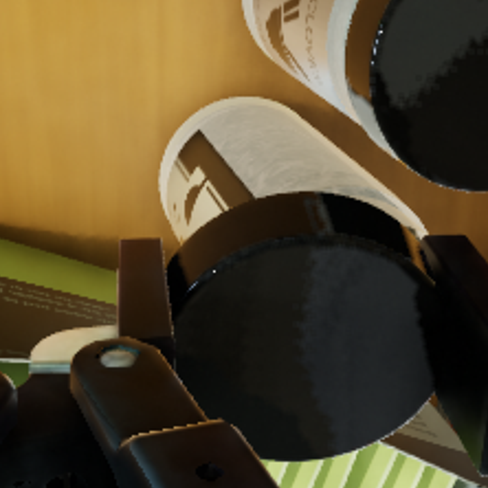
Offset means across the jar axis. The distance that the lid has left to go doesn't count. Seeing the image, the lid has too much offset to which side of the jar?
The left
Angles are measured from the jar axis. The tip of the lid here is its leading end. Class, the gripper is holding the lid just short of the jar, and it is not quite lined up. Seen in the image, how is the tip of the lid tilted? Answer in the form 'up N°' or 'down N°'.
up 13°
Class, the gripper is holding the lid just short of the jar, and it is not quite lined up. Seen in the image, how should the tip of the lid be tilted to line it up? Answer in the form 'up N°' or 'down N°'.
down 13°
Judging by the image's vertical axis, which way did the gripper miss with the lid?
Up
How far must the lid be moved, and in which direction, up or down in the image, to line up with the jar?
9.4 mm down
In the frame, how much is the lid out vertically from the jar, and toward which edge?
9.4 mm, toward the top edge
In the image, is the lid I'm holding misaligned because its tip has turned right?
Yes
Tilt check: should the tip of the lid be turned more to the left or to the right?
left
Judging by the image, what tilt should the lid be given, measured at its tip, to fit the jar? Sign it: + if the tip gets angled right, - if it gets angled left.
-9°
